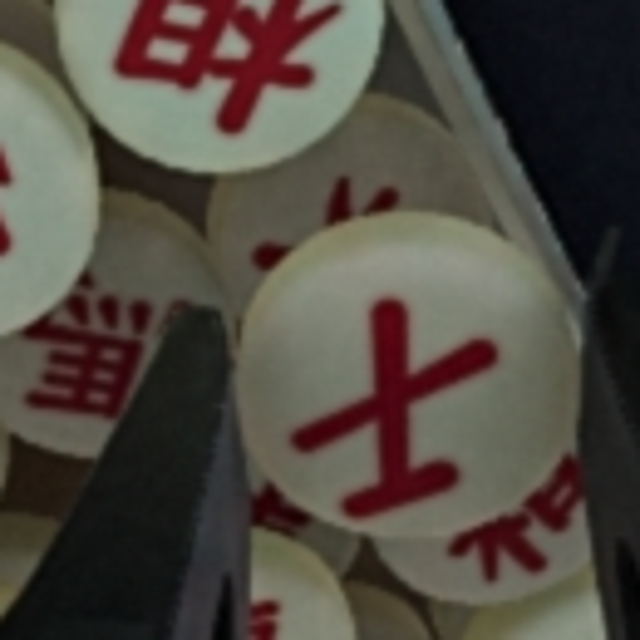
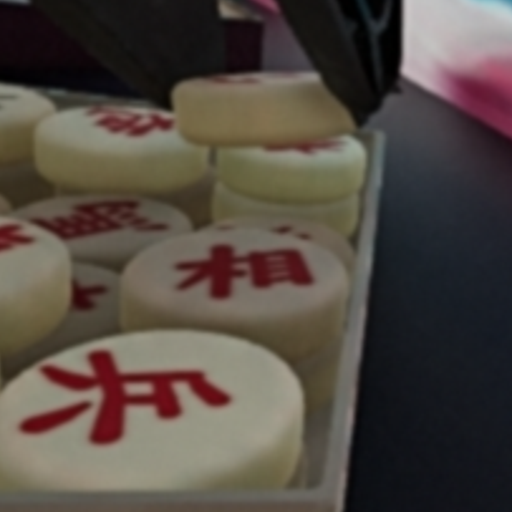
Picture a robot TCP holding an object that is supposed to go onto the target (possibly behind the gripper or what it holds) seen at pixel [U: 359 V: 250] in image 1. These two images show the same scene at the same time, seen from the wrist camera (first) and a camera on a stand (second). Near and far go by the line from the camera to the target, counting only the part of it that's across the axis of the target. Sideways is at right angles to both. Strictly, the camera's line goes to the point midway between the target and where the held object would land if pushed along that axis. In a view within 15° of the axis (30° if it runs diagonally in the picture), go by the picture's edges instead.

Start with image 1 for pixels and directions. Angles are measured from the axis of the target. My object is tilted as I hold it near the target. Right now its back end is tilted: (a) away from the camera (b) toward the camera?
b

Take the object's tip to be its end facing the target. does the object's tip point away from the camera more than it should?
yes

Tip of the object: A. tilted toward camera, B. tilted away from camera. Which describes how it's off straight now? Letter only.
B

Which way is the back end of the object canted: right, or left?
It's canted left.
